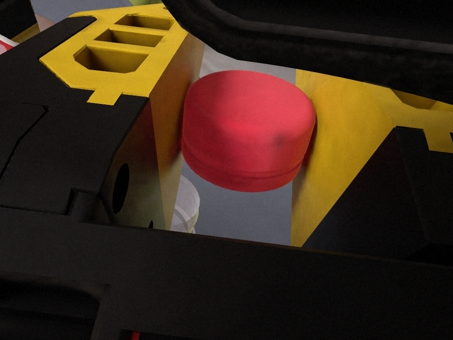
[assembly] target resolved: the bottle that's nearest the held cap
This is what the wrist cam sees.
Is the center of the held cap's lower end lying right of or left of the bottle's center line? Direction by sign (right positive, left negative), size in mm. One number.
18.2
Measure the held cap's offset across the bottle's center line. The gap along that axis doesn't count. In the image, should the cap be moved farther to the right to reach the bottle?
No
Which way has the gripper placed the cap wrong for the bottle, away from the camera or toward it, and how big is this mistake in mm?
Toward the camera, 5.2 mm.
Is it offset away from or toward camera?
Toward
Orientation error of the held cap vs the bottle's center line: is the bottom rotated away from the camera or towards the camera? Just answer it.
away
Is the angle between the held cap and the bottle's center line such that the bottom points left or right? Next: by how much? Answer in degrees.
right, 11°
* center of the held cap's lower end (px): (241, 152)
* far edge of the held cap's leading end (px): (246, 121)
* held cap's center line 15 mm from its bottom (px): (250, 101)
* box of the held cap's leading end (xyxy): [182, 119, 300, 193]
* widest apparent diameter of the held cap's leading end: 120 px
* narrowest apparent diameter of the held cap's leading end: 71 px
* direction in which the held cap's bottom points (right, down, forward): [-0.09, 0.79, 0.61]
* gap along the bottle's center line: 30.9 mm
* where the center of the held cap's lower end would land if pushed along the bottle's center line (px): (207, 230)
